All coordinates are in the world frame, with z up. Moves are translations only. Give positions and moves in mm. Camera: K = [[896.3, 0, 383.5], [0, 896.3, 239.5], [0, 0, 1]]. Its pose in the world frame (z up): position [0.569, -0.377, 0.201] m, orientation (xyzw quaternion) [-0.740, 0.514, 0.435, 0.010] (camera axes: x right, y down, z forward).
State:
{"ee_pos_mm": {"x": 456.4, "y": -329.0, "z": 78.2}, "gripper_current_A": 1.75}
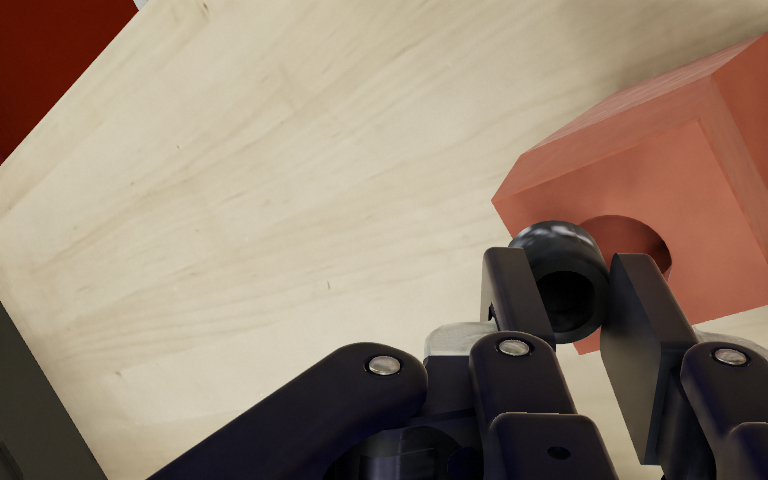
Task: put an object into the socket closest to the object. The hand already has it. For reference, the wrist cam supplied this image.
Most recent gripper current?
1.75 A
